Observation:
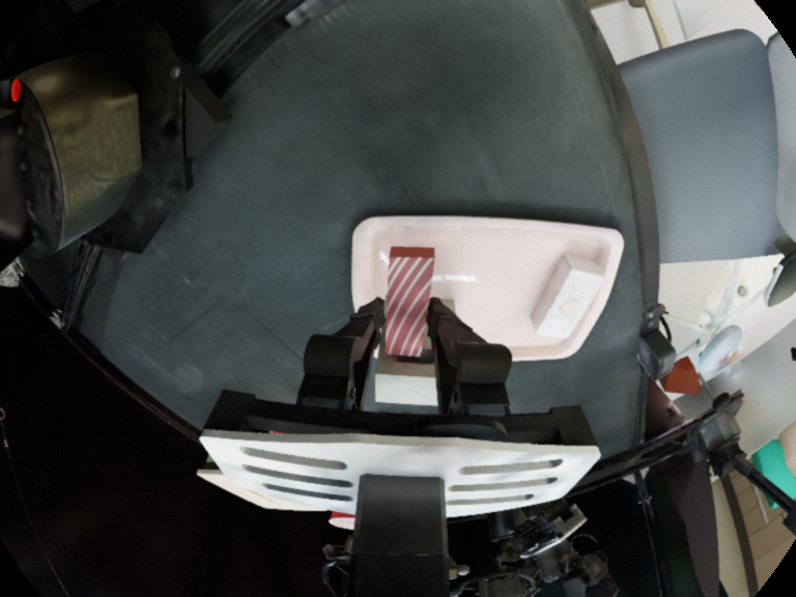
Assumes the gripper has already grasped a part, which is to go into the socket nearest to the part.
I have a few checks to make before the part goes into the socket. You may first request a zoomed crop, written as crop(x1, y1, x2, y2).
crop(330, 240, 480, 390)
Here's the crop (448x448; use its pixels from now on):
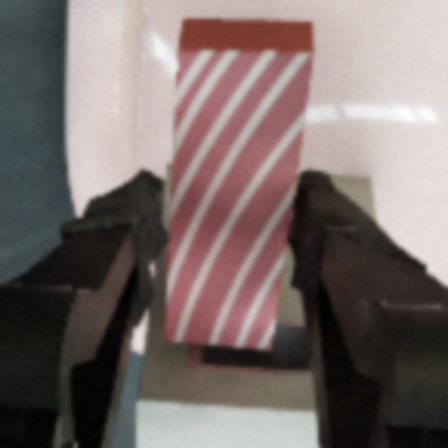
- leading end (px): (219, 328)
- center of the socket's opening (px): (260, 345)
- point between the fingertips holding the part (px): (229, 194)
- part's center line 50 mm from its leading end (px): (233, 152)
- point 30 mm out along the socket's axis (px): (273, 251)
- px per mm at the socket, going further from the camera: 3.3
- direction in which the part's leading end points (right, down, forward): [-0.05, 0.80, 0.60]
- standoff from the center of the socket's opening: 2 mm
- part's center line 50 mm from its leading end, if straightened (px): (234, 158)
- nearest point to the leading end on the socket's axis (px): (261, 339)
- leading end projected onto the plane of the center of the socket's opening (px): (218, 335)

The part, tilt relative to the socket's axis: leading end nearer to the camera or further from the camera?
nearer

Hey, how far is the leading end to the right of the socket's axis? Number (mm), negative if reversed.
-10

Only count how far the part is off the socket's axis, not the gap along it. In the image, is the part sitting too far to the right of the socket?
No

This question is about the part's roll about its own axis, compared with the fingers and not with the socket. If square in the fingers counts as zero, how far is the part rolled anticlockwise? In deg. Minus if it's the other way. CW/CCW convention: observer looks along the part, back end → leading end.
-2

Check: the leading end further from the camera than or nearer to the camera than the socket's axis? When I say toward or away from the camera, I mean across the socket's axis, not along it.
further
